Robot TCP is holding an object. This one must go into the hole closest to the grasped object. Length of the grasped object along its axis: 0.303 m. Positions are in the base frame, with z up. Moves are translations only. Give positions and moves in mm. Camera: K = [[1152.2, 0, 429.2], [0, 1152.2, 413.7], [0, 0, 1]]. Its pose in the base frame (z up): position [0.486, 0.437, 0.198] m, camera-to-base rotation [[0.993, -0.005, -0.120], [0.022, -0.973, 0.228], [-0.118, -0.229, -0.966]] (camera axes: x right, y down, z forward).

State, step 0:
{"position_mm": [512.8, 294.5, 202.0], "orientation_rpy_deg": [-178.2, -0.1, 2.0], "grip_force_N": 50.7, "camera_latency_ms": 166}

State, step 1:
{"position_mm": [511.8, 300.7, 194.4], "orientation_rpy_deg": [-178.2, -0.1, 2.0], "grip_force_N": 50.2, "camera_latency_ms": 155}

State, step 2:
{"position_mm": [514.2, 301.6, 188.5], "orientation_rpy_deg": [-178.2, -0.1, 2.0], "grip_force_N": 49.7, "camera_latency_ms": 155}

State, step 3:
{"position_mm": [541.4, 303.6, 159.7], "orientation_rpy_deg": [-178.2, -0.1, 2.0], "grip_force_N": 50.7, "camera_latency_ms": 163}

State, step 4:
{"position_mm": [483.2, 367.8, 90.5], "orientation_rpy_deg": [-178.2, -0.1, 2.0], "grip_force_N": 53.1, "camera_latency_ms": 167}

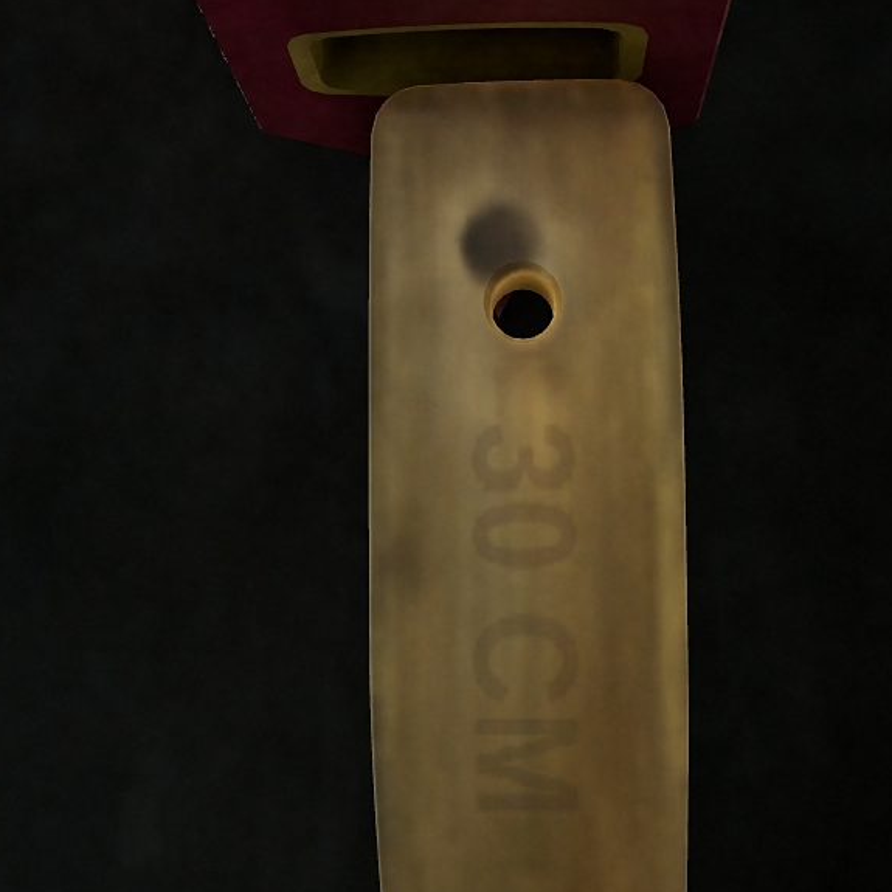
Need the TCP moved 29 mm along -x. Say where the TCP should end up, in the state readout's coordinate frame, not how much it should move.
[454.2, 367.8, 90.5]

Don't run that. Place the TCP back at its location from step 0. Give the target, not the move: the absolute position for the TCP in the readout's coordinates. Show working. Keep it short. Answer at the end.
Now at [483.2, 367.8, 90.5]
Move by [29.6, -73.3, 111.5]
x: 483.2 + 29.6 = 512.8
y: 367.8 - 73.3 = 294.5
z: 90.5 + 111.5 = 202.0
So: [512.8, 294.5, 202.0]

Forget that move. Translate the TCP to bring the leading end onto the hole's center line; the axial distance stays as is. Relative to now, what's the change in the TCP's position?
[-4.1, 0.0, 2.4]

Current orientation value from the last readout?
[-178.2, -0.1, 2.0]
